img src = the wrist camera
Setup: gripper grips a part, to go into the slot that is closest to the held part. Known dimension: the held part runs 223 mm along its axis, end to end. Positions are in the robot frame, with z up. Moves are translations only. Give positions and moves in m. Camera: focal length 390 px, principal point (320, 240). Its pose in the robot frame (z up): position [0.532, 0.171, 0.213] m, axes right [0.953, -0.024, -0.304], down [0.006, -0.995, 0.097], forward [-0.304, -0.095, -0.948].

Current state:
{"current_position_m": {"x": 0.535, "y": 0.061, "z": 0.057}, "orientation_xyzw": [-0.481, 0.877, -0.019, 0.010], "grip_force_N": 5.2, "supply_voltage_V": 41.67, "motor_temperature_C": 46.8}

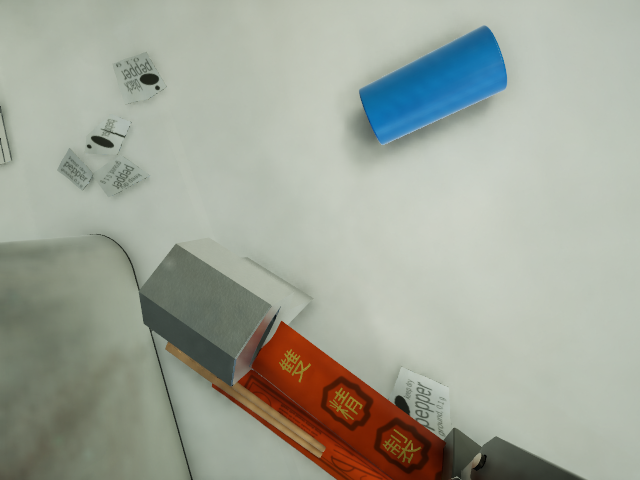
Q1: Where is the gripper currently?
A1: {"x": 0.535, "y": 0.061, "z": 0.057}
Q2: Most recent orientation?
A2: [-0.481, 0.877, -0.019, 0.010]
